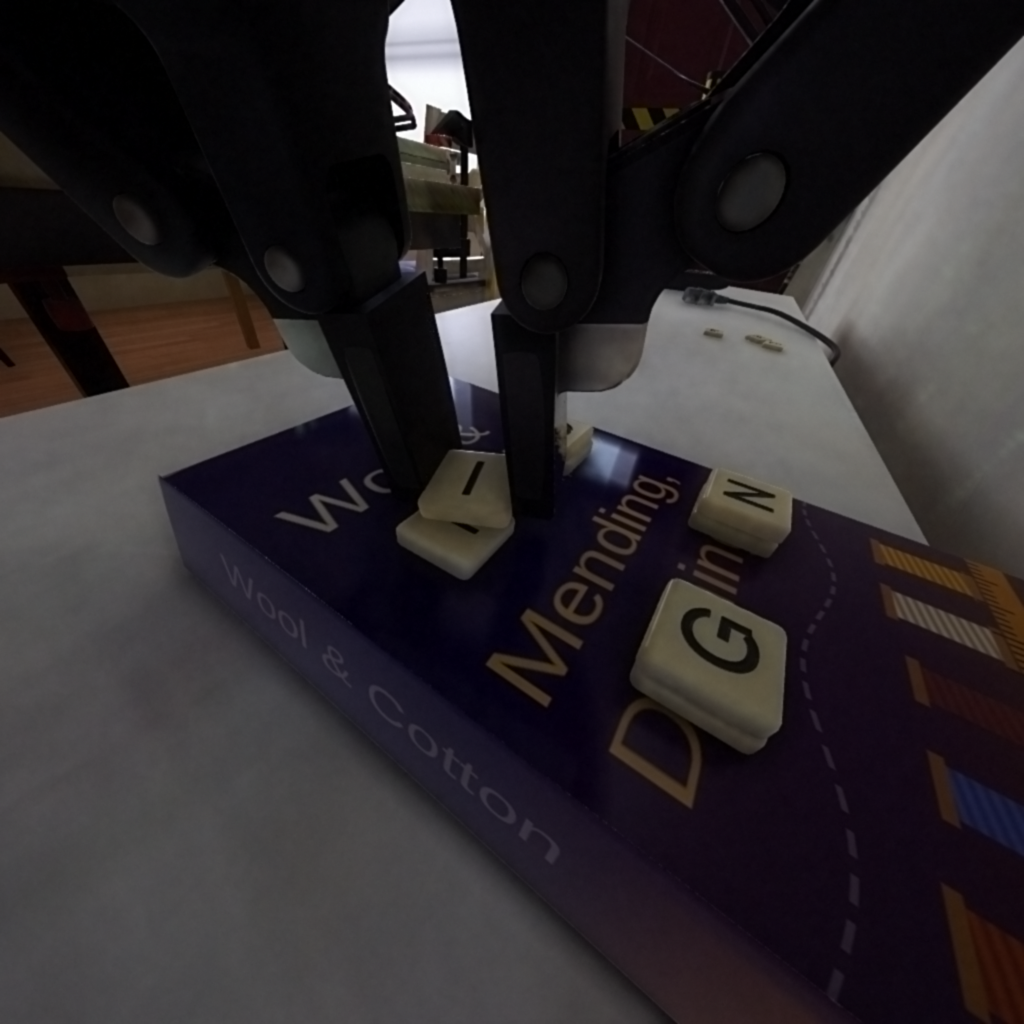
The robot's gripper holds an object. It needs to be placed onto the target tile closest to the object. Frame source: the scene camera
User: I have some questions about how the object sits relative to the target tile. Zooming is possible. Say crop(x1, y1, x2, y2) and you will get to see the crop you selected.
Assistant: crop(350, 420, 590, 660)
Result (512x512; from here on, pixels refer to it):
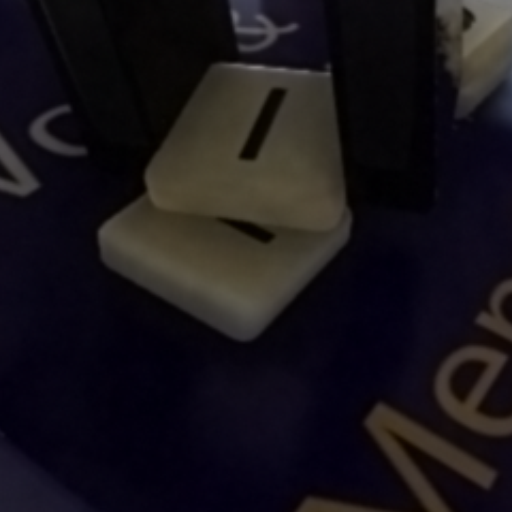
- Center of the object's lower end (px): (269, 154)
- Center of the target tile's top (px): (229, 216)
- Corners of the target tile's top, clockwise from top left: (88, 228), (214, 138), (359, 205), (248, 318)
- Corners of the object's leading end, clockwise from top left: (214, 89), (379, 105), (336, 235), (146, 209)
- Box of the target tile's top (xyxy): [88, 138, 359, 318]
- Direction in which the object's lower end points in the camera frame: [0.06, 0.70, 0.71]
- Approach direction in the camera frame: [-0.09, 0.77, 0.63]
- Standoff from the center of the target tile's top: 4.0 mm
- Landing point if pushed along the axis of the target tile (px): (268, 184)

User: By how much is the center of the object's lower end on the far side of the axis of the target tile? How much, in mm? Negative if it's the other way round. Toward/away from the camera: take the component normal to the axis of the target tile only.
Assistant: 5.3

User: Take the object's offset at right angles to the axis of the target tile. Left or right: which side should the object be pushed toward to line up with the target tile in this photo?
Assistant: left

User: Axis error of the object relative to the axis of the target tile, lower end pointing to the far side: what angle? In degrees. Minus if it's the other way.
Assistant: 5.3

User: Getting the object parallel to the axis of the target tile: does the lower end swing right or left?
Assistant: Left

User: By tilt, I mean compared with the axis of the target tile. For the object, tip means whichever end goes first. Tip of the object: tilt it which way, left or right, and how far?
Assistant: 9.5° to the left

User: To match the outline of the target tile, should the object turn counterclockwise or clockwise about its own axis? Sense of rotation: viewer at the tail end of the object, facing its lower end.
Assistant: Clockwise

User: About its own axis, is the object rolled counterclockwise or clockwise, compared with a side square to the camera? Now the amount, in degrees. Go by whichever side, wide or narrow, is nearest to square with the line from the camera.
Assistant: Clockwise, 24.4°
